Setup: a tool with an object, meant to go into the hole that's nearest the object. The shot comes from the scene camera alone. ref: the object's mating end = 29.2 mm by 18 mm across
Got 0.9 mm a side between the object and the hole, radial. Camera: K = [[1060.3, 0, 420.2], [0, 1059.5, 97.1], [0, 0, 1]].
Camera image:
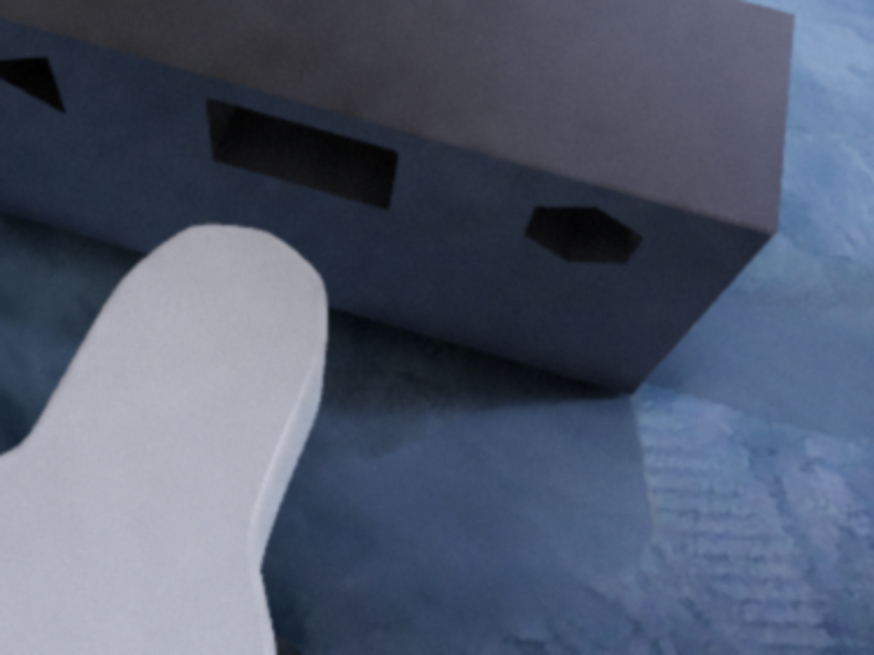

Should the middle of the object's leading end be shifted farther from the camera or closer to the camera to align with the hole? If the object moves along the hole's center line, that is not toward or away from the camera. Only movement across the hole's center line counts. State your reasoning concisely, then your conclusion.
Leading end at (266, 258), hole at (301, 156)
Gap along the axis ≈ 21.8 mm
Pushed straight in, it lands at (313, 134)
Its miss has a component of 24.7 px closer to the camera
Scale that way ≈ 3.07 px/mm
Offset = 24.7 / 3.07 = 8.0 mm
Answer: farther

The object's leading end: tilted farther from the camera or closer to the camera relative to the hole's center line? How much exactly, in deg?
farther, 2°

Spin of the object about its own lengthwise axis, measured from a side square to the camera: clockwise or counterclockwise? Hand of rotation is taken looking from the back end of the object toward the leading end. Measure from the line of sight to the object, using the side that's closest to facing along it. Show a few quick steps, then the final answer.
Across its leading end, its midline runs from (228, 243) to (305, 274)
Square to the camera, that would run from (228, 239) to (304, 277)
So it's rolled about 12° counterclockwise
Answer: counterclockwise

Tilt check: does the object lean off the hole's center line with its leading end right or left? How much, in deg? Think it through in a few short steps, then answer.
Leading end at (266, 258)
50 mm back along its center line: (83, 615)
If it were straight, that would be at (124, 633)
The difference has a component of 45.4 px left
At about 8.64 px/mm, that's 45.4 / 8.64 = 5.3 mm
Its back end leans asin(5.3 / 50) = 6° that way, so its leading end points right
Answer: right, 6°

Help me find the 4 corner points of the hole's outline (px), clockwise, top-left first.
(205, 96), (399, 151), (388, 210), (212, 160)

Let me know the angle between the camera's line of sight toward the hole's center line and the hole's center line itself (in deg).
62°
